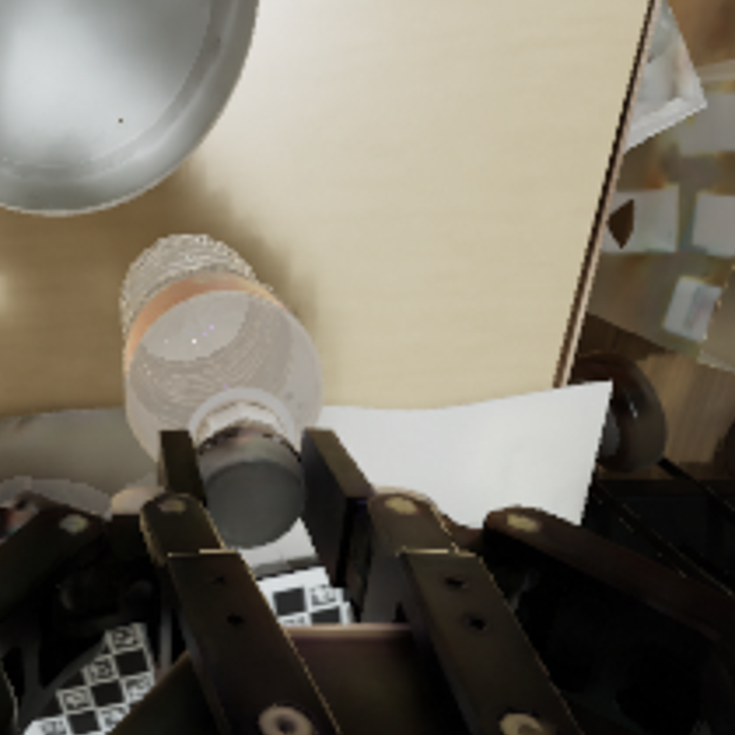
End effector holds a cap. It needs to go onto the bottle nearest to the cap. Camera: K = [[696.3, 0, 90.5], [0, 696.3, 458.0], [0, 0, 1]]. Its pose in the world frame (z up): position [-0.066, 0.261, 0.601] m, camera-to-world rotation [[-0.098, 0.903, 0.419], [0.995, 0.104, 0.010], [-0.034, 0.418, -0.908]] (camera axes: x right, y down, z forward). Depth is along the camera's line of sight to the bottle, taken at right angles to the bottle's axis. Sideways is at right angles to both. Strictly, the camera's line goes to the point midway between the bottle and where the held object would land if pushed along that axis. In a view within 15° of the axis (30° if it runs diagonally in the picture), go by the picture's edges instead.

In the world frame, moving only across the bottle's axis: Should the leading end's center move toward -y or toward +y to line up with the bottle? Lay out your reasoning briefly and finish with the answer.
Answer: Move to the right ≈ 3.0 mm, along [-0.49, 0.87, 0.00]
Move further from the camera ≈ 3.0 mm, along [0.87, 0.49, 0.00]
y: 3.0 × 0.87 + 3.0 × 0.49 = 4.1 mm
So: +y
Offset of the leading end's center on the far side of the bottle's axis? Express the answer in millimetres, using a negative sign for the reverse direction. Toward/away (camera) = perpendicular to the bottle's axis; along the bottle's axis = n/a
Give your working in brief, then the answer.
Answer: Leading end at (242, 480), bottle at (244, 454)
Gap along the axis ≈ 18.8 mm
Pushed straight on, it lands at (230, 448)
Its miss has a component of 10.0 px nearer to the camera
Scale that way ≈ 3.34 px/mm
Offset = 10.0 / 3.34 = 3.0 mm
So: -3.0
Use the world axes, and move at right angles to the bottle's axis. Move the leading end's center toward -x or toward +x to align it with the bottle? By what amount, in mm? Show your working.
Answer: Move to the right ≈ 3.0 mm, along [-0.49, 0.87, 0.00]
Move further from the camera ≈ 3.0 mm, along [0.87, 0.49, 0.00]
x: 3.0 × -0.49 + 3.0 × 0.87 = 1.1 mm
So: +x, 1.1 mm
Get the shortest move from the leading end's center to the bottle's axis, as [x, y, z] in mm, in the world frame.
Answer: [1.1, 4.1, 0.0]
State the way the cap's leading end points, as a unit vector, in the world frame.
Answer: [-0.08, -0.01, -1.00]
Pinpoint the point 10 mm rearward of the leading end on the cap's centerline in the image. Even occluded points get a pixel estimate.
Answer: (249, 502)
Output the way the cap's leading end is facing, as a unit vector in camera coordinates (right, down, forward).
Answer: [0.03, -0.49, 0.87]
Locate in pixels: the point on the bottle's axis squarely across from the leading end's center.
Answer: (257, 485)
